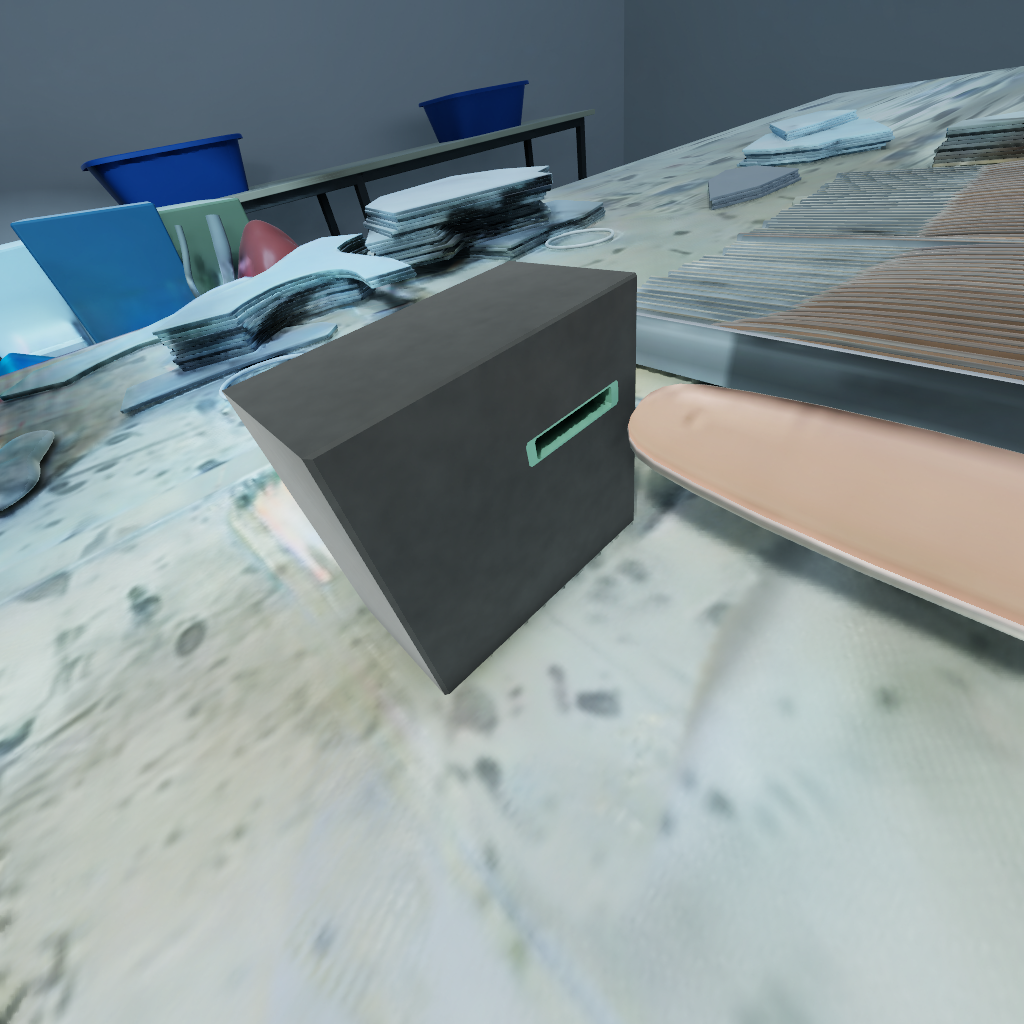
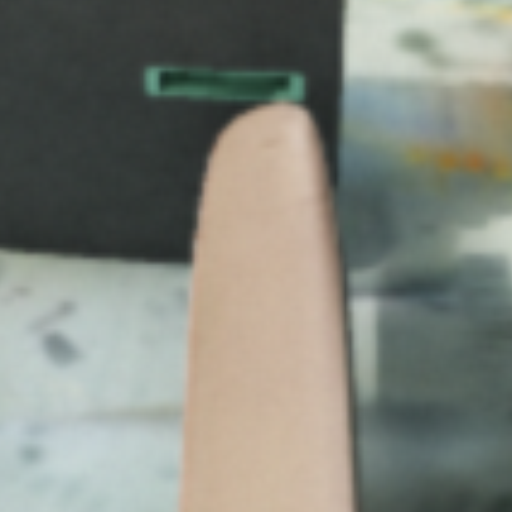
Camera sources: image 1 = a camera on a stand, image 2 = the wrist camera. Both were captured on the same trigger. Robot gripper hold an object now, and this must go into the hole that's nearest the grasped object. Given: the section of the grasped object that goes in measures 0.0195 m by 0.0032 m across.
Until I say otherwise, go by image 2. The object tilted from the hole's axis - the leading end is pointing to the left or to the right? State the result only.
left
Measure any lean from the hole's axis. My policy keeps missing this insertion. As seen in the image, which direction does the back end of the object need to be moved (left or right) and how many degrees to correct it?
Left, 5 degrees
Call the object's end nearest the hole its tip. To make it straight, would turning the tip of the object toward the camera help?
No
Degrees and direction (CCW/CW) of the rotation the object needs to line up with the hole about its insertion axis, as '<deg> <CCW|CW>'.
22 CW
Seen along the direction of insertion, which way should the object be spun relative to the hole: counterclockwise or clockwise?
It should be spun clockwise.
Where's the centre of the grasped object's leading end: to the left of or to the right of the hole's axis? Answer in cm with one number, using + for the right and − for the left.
+0.68
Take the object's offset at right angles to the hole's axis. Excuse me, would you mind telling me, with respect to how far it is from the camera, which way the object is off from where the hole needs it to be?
Too near the camera
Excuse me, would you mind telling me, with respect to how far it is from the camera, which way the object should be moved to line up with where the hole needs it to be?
Farther from the camera
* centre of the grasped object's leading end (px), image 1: (637, 413)
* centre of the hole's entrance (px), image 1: (575, 421)
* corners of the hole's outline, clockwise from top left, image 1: (534, 440), (611, 385), (611, 405), (537, 460)
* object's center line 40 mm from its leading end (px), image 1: (917, 505)
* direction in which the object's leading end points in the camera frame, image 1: [-0.75, -0.41, 0.52]
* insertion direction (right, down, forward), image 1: [-0.68, -0.41, 0.61]
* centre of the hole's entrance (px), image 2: (224, 85)
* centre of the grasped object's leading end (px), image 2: (265, 114)
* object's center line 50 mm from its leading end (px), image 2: (270, 366)
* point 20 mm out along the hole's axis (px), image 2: (211, 162)
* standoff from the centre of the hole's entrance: 0.81 cm
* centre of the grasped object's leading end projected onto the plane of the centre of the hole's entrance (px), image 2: (269, 84)
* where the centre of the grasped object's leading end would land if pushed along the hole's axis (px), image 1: (600, 401)
